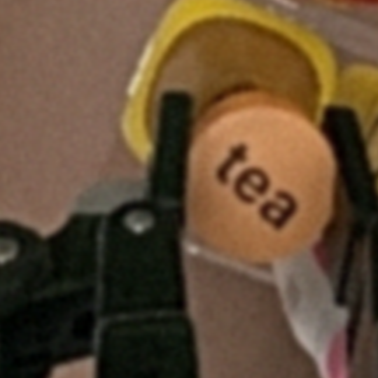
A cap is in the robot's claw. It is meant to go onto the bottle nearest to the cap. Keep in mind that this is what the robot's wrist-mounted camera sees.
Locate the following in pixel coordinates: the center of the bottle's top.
(243, 134)
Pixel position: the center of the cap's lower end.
(253, 161)
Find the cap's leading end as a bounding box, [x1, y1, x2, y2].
[183, 91, 322, 229]
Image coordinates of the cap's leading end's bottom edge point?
(253, 230)
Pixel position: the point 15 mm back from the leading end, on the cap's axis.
(258, 177)
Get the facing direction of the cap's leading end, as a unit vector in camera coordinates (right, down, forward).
[-0.09, -0.04, 1.00]
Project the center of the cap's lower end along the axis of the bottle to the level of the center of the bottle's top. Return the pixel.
(250, 150)
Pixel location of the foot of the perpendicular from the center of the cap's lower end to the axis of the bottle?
(246, 143)
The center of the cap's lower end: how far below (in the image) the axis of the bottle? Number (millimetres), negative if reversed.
4.1
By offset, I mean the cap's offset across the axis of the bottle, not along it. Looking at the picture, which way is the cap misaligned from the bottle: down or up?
Down
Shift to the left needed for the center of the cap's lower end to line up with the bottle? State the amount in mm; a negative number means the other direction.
1.5
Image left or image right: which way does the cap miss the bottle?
Image right
